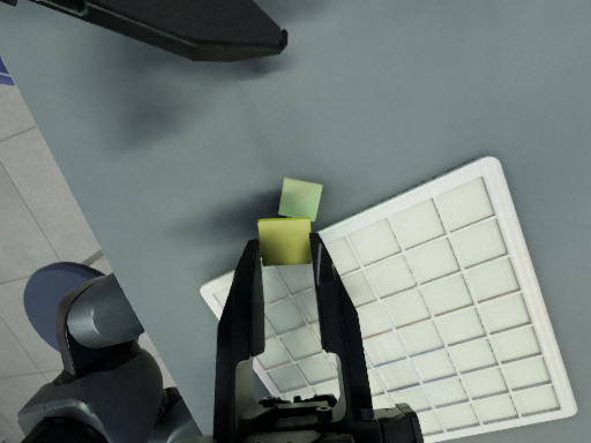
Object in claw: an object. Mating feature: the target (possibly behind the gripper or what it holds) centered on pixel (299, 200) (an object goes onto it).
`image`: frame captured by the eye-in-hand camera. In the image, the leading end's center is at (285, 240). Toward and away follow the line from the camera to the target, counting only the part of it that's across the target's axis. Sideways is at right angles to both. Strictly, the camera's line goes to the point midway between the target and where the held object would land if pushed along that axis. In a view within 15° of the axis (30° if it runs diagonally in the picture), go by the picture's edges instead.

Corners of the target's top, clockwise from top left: (283, 177), (323, 185), (315, 222), (277, 214)
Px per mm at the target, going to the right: 1.4
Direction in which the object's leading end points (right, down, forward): [-0.02, -0.38, 0.92]
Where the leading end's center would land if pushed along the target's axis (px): (295, 217)
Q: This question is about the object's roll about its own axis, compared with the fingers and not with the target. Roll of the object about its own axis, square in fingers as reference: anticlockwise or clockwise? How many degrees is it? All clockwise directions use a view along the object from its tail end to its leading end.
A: 2° clockwise
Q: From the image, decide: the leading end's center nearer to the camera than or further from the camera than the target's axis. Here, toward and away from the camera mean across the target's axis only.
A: Further
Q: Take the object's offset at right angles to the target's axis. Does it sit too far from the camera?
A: Yes.
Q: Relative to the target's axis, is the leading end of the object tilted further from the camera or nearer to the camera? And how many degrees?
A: Unclear from this view: somewhere between 11° nearer and 18° further. A closer look or another angle would help.
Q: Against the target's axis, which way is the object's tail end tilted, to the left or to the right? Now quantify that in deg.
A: Can't tell exactly from this view: somewhere between 16° left and 13° right. I'd look again from closer, or from another side.
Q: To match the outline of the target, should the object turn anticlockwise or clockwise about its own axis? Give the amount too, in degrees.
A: 12° clockwise
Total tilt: 9°
